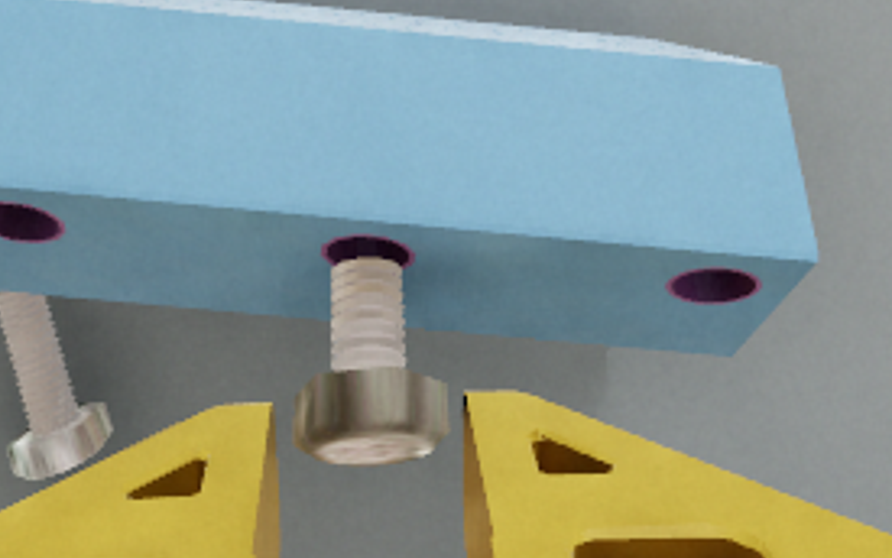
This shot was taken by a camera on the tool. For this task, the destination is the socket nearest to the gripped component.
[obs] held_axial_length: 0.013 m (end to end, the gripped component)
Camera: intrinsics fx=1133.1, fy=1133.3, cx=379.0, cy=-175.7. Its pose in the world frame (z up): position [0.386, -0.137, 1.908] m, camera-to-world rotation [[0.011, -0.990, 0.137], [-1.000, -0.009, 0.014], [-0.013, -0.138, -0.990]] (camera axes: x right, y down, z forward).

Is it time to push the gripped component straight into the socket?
Not yet. Tilt the gripped component's tail end 5° left, pivoting on its leading end. Shift the gripped component 0.0025 m toward the camera. Then slide it straight in.

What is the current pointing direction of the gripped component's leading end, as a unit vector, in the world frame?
[0.82, 0.05, -0.57]

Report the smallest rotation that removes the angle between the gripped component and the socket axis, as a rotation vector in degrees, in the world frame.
[-3, 1, -4]
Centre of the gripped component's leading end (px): (366, 272)
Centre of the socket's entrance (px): (367, 254)
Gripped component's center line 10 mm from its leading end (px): (369, 404)
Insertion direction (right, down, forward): [0.06, -0.72, 0.69]
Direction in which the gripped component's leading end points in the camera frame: [-0.03, -0.73, 0.68]

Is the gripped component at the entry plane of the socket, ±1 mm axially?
Yes
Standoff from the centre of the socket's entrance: 0.0004 m
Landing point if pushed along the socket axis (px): (366, 267)
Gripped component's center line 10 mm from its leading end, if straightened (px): (357, 404)
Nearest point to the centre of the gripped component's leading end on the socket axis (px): (367, 260)
